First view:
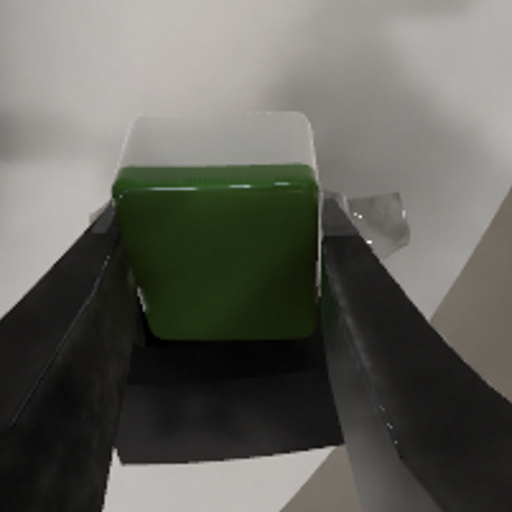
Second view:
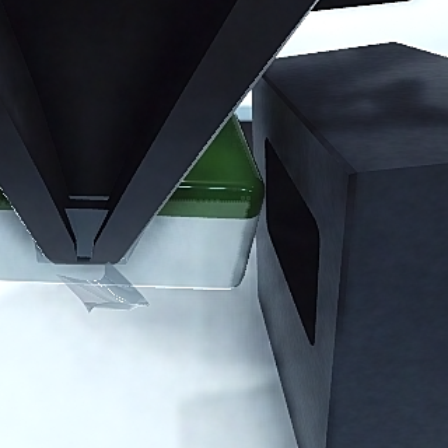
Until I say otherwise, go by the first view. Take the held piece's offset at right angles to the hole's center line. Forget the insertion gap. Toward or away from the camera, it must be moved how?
Away from the camera
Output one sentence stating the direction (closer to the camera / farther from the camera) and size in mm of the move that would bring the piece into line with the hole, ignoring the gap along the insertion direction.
Move it 6.5 mm farther from the camera.
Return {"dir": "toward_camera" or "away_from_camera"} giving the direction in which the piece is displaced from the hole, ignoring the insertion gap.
{"dir": "toward_camera"}
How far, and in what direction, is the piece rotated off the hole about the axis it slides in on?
7.7 degrees clockwise
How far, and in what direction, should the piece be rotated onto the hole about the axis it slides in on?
7.7 degrees counterclockwise
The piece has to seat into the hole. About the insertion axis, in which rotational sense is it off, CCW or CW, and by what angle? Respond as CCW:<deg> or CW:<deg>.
CW:7.7
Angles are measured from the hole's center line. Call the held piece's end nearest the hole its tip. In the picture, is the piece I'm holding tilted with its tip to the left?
No
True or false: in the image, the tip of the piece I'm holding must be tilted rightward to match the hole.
False
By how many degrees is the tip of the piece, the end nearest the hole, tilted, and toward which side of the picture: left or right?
2.4° to the right
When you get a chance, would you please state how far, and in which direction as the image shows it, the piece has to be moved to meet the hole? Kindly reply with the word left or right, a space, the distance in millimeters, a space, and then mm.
left 5.6 mm
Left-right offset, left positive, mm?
-5.6 mm
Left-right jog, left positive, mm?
5.6 mm
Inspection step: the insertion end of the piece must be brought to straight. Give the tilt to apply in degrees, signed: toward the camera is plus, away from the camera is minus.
10.8°
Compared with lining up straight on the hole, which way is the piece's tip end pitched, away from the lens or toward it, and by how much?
Away from the lens, 10.8°
